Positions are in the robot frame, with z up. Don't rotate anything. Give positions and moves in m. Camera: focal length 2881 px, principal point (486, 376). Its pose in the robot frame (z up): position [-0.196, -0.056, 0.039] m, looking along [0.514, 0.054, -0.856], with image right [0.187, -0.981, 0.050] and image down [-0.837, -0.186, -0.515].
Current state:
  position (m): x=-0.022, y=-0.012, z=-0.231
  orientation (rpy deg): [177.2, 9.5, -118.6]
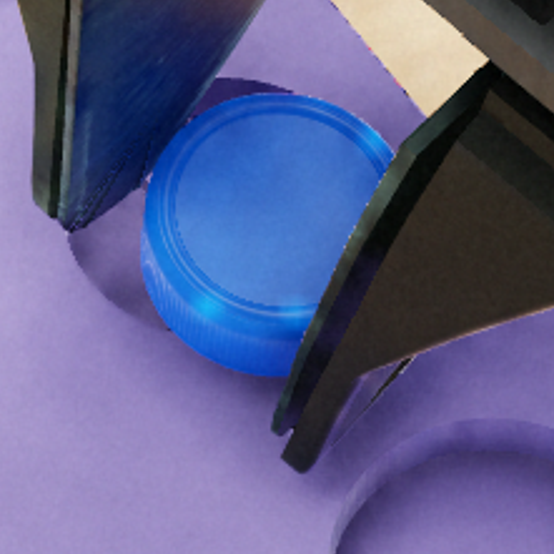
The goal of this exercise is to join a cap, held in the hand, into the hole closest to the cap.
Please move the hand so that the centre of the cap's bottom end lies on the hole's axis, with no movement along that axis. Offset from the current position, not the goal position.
x=0.007, y=0.008, z=0.000

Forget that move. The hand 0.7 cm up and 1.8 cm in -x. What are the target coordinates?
x=-0.040, y=-0.012, z=-0.224

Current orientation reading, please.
[177.2, 9.5, -118.6]
